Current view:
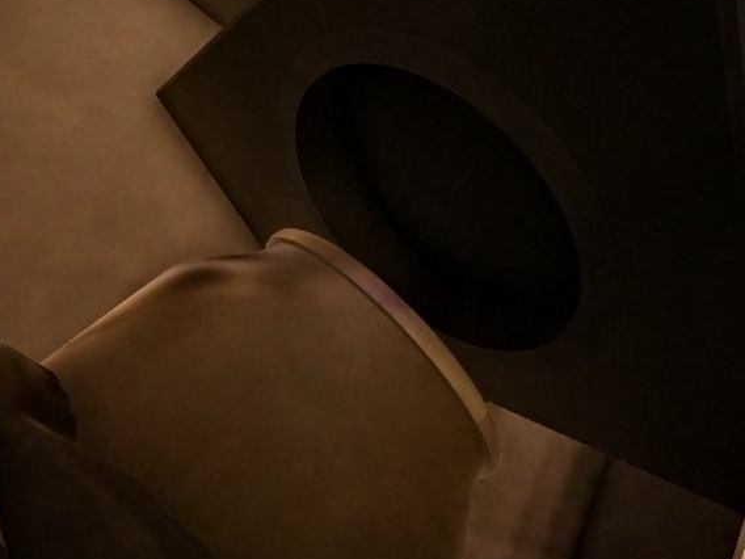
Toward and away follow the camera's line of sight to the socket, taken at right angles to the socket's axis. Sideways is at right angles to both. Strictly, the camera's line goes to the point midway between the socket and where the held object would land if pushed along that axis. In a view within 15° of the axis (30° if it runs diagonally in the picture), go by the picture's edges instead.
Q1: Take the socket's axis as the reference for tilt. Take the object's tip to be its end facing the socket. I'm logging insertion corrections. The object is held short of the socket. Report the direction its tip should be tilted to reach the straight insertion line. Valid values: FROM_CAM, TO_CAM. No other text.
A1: FROM_CAM
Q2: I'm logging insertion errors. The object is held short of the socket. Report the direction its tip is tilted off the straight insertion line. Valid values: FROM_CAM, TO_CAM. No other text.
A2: TO_CAM
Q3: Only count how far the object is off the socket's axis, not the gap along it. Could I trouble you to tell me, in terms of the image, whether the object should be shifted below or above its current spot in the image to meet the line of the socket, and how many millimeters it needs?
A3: Above, 12 mm
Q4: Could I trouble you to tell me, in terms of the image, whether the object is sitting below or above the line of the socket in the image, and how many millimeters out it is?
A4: Below, 12 mm
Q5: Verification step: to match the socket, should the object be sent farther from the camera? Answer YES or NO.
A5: YES
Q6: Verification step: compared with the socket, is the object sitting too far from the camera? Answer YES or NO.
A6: NO
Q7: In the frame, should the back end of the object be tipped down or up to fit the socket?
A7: down
